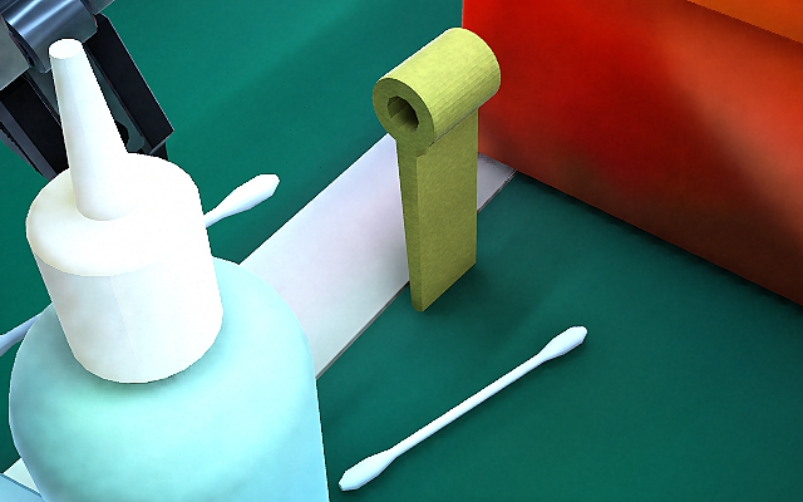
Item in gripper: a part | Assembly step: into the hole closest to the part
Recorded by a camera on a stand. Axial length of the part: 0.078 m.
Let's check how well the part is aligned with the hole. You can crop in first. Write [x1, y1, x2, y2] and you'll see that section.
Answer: [200, 30, 490, 320]
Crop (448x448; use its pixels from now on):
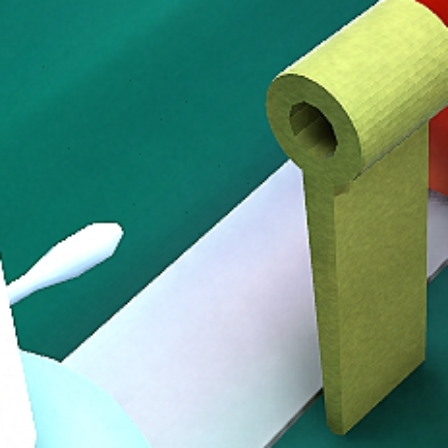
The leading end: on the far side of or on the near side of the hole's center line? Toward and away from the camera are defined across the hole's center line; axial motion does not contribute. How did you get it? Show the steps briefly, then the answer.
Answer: Leading end at (118, 229), hole at (312, 130)
Gap along the axis ≈ 33.3 mm
Pushed straight in, it lands at (278, 110)
Its miss has a component of 15.8 px to the far side
Scale that way ≈ 3.92 px/mm
Offset = 15.8 / 3.92 = 4.0 mm
Answer: Far side
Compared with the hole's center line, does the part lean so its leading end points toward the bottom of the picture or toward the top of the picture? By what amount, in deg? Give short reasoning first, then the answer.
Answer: Leading end at (118, 229)
10 mm back along its center line: (60, 264)
If it were straight, that would be at (65, 269)
The difference has a component of 6.5 px toward the top of the picture
At about 7.53 px/mm, that's 6.5 / 7.53 = 0.9 mm
Its rear end leans asin(0.9 / 10) = 5° that way, so its leading end points toward the bottom of the picture
Answer: Down, 5°
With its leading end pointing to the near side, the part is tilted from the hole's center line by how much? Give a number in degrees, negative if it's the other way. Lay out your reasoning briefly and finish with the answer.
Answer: If it were straight, the part would be seen about 62° from end-on
It's seen about 65° from end-on
Its rear end leans 65 - 62 = 3° to the far side, so its leading end points to the near side
Answer: 3
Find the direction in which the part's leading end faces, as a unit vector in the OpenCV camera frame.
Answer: [0.72, -0.50, 0.48]
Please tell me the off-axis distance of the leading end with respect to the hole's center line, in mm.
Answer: 6.7 mm
